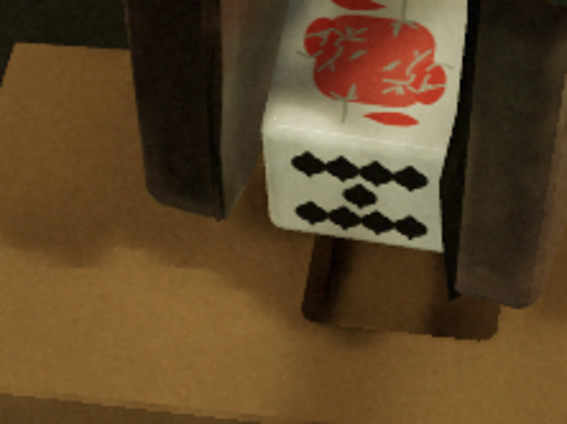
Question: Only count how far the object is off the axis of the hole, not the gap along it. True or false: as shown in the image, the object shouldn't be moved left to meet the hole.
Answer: True
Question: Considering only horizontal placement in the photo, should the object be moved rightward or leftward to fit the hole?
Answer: It should be moved rightward.
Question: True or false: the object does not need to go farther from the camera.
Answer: False
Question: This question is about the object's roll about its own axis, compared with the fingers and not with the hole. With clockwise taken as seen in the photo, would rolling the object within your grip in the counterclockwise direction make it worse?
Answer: Yes
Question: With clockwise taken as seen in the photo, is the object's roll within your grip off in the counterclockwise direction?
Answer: Yes
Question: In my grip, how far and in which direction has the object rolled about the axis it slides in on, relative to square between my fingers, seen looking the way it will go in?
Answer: 10° counterclockwise
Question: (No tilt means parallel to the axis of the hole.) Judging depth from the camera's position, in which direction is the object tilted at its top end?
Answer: Toward the camera's position
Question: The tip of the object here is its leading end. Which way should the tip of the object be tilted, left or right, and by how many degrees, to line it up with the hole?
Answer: Right, 2 degrees
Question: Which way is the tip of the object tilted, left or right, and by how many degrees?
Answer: Left, 2 degrees
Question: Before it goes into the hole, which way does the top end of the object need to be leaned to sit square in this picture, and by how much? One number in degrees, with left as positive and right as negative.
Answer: 2°
